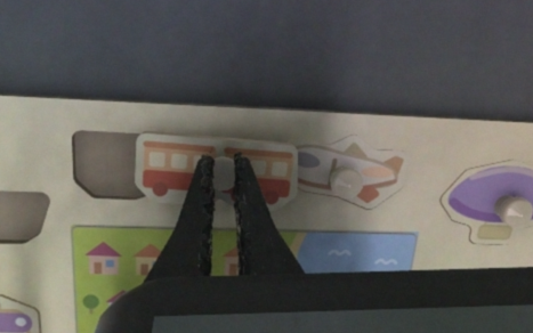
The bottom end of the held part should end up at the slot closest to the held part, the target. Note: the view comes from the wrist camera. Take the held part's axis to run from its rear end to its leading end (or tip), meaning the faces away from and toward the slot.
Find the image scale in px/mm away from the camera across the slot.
2.4

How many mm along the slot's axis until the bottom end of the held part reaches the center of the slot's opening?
2 mm

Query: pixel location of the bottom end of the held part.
(218, 170)

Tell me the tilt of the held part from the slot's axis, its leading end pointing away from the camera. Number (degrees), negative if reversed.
0.8

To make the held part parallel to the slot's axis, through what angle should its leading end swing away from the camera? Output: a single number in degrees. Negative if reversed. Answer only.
-0.8

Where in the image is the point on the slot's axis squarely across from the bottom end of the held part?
(153, 169)

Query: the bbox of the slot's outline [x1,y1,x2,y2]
[72, 130, 234, 203]

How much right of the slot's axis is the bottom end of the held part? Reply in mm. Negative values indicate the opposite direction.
24

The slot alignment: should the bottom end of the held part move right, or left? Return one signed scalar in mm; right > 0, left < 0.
-24

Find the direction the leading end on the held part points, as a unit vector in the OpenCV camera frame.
[-0.05, -0.22, 0.97]

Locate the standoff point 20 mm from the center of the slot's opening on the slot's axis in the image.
(145, 187)

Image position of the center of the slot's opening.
(154, 168)

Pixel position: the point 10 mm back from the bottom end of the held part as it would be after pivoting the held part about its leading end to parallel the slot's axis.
(218, 179)

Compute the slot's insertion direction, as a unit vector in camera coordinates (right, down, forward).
[-0.05, -0.24, 0.97]

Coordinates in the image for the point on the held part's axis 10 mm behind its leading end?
(218, 179)

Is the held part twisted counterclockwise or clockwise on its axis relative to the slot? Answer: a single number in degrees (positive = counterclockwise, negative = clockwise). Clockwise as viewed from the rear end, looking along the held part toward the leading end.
-1.5

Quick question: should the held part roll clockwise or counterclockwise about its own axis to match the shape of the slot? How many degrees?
counterclockwise, 1.5 degrees

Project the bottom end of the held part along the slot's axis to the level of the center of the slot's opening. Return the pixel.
(218, 169)

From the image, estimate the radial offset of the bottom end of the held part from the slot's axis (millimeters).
25 mm
